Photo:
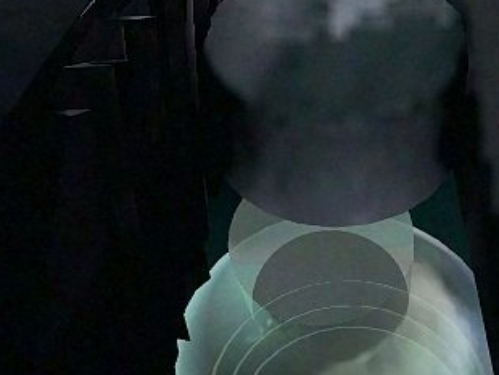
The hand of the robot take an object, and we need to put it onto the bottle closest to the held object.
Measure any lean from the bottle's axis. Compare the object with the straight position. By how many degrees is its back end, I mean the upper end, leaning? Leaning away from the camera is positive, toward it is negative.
+12.9°
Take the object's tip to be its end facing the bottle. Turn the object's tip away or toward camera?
away
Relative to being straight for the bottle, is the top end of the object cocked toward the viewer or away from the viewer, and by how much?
Away from the viewer, 12.9°
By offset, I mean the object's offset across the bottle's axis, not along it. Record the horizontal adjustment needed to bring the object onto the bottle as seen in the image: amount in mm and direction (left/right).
3 mm left
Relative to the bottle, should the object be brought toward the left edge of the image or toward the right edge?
It should be brought toward the left edge.
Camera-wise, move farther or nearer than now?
Nearer
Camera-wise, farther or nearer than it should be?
Farther
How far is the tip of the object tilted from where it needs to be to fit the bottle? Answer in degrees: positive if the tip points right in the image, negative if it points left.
-3.3°
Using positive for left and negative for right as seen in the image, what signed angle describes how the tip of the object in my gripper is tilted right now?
3.3°
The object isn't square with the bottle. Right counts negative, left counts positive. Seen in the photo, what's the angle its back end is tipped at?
-3.3°
